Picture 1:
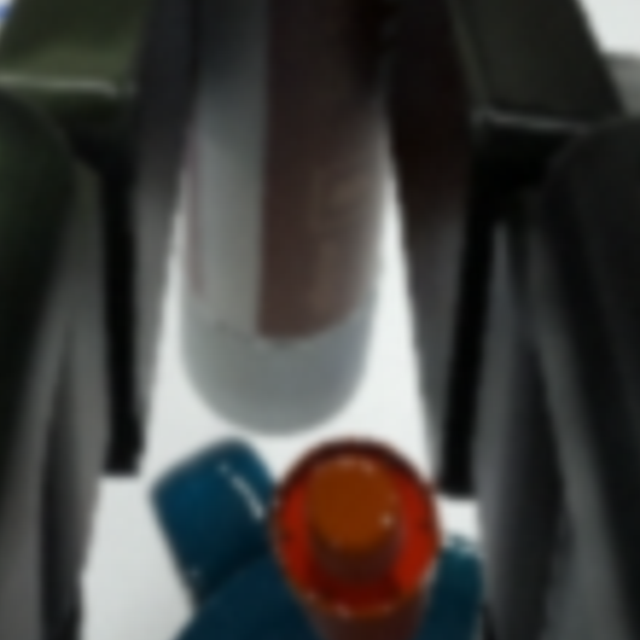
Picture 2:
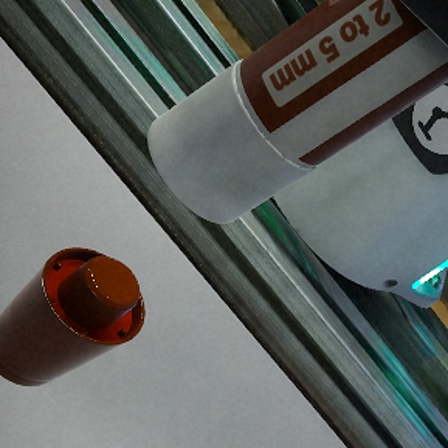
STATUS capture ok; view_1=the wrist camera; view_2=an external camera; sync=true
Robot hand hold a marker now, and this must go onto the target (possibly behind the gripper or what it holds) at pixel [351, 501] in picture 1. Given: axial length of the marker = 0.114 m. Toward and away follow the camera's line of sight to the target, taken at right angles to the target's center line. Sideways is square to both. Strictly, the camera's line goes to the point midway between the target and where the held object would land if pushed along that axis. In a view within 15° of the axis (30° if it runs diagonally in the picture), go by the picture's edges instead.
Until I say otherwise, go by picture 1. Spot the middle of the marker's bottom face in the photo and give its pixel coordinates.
(274, 343)
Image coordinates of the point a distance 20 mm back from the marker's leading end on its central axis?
(280, 227)
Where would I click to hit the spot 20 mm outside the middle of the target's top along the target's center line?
(339, 415)
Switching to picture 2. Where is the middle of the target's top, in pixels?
(116, 280)
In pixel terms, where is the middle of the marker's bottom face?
(195, 171)
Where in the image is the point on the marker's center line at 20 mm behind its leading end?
(298, 102)
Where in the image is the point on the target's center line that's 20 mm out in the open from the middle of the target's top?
(191, 221)
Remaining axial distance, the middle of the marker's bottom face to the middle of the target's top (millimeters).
29.0 mm
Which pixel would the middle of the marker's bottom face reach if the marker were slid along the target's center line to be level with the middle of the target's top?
(81, 264)
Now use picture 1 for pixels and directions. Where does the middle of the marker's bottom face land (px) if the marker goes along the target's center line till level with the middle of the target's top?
(299, 475)
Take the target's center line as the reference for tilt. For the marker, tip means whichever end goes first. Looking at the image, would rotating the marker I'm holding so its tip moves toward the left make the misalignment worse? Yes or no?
Yes
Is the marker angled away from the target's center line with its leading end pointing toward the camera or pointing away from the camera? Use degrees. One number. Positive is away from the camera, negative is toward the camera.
1.0
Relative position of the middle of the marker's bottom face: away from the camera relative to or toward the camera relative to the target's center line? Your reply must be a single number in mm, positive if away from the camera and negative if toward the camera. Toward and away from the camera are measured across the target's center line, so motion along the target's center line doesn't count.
3.6
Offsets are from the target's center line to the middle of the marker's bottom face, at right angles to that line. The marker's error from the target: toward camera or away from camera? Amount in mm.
Away from camera, 3.6 mm.
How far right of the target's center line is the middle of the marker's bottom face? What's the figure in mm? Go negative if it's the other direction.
-5.1
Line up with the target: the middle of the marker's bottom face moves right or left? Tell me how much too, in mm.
5.1 mm right
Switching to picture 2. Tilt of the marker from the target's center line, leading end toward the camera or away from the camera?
toward
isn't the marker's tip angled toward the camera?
yes
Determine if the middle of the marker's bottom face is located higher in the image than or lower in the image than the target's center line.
higher
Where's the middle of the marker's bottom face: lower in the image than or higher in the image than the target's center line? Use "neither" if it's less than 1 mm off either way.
higher
